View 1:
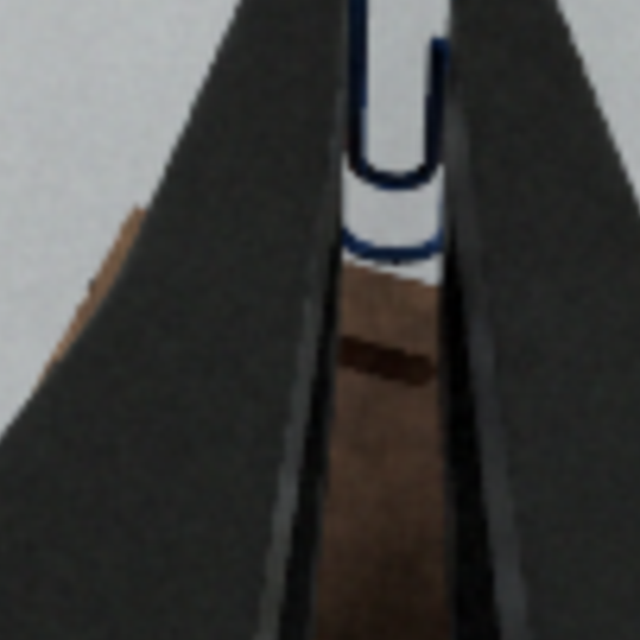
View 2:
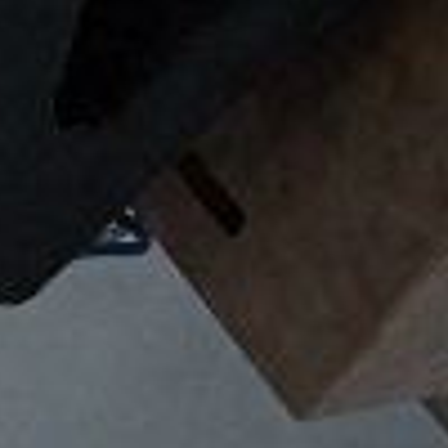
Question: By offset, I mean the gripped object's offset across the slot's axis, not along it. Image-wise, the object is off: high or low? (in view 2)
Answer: Low

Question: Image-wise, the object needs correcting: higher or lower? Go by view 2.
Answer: Higher

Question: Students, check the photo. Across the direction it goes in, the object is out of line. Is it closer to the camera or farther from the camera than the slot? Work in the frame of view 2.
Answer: Farther

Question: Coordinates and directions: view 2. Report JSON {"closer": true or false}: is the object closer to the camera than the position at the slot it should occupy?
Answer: {"closer": false}

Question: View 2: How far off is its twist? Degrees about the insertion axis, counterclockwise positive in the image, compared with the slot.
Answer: +14

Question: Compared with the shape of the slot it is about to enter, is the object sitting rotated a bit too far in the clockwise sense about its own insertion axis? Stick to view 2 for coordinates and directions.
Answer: No

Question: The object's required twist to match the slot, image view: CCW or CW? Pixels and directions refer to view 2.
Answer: CW
